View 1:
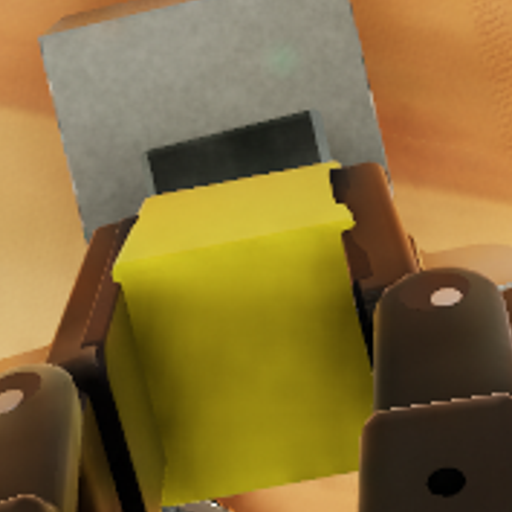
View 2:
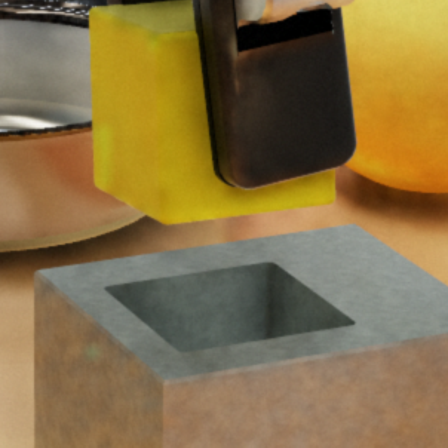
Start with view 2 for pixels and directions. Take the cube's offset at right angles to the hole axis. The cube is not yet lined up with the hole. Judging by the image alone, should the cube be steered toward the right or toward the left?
Toward the right
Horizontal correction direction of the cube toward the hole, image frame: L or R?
R
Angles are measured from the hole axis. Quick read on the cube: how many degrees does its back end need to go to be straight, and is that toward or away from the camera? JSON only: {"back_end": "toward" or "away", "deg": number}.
{"back_end": "toward", "deg": 6}
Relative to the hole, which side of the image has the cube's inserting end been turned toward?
Right
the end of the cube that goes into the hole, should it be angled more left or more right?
left
